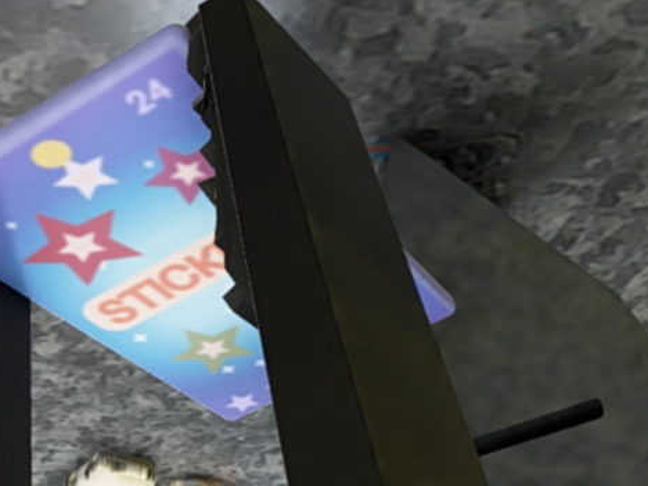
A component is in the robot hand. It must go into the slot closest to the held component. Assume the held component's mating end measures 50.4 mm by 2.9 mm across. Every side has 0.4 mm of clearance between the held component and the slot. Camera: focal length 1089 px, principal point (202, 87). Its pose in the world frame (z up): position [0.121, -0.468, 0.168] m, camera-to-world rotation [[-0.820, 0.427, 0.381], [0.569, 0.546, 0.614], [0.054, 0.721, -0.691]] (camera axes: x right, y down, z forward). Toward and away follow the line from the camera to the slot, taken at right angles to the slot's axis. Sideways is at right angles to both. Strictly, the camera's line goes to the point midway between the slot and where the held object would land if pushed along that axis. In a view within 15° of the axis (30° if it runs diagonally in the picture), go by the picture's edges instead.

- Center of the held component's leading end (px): (339, 365)
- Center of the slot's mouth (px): (470, 449)
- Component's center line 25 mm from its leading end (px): (264, 307)
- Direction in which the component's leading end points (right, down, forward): [0.58, 0.54, 0.61]

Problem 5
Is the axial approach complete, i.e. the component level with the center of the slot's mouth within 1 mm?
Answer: No
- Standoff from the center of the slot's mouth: 26.4 mm
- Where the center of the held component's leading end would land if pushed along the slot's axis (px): (405, 417)
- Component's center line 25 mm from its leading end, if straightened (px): (266, 307)

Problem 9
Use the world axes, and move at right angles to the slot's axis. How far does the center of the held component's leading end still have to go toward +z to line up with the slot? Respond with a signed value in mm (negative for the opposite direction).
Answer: 10.3

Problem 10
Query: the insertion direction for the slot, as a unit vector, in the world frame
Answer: [0.00, 1.00, 0.00]

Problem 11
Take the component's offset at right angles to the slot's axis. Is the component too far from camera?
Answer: Yes

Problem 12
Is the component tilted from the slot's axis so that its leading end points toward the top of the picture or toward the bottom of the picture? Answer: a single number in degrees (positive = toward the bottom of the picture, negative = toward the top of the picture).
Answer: 0

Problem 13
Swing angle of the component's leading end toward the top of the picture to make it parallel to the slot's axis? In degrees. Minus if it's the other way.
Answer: 0

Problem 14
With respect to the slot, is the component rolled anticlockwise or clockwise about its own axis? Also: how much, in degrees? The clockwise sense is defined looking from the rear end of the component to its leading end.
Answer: 5° anticlockwise

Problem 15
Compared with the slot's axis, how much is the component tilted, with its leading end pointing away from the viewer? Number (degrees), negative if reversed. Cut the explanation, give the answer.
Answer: -1

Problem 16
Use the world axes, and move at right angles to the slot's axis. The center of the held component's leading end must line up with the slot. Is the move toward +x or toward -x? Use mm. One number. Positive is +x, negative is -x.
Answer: -11.6

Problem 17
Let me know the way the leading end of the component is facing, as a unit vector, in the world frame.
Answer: [-0.01, 1.00, 0.00]
